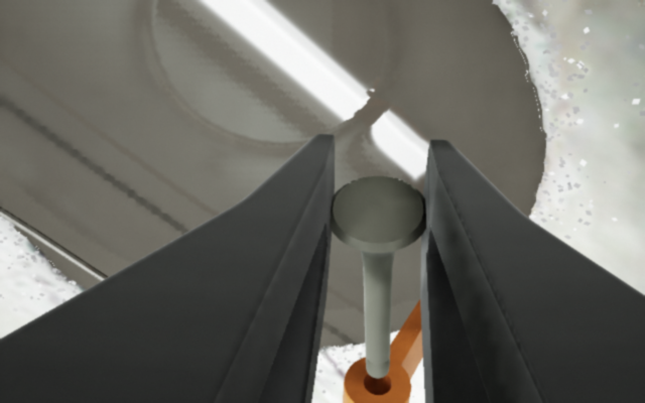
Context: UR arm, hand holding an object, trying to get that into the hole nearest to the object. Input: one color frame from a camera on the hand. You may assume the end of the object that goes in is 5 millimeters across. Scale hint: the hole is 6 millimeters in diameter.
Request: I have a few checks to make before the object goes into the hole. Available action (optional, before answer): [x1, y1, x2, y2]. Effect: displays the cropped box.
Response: [260, 183, 480, 403]
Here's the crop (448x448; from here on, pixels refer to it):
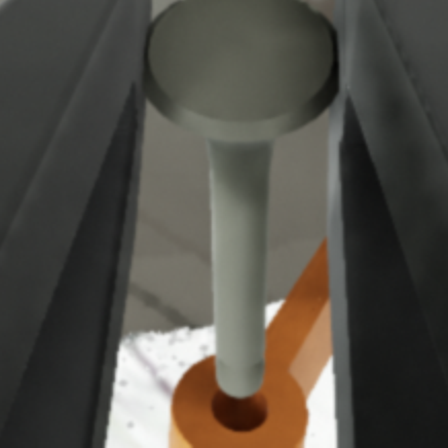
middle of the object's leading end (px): (240, 376)
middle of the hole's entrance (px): (239, 407)
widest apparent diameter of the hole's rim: 57 px
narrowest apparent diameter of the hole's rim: 48 px
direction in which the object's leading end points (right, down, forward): [0.06, 0.67, 0.74]
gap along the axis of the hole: 6.0 mm
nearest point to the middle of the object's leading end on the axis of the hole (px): (244, 372)
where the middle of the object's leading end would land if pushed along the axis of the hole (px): (235, 410)
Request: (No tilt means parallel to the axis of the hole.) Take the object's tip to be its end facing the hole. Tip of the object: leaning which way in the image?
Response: Right
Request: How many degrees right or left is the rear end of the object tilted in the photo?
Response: 3° left.
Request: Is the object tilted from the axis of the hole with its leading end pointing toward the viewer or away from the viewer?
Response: away
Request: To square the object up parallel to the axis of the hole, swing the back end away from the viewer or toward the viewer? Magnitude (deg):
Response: 7° away
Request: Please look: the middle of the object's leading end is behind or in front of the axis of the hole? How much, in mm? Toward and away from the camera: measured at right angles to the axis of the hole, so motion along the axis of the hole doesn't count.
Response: 0.5 mm in front
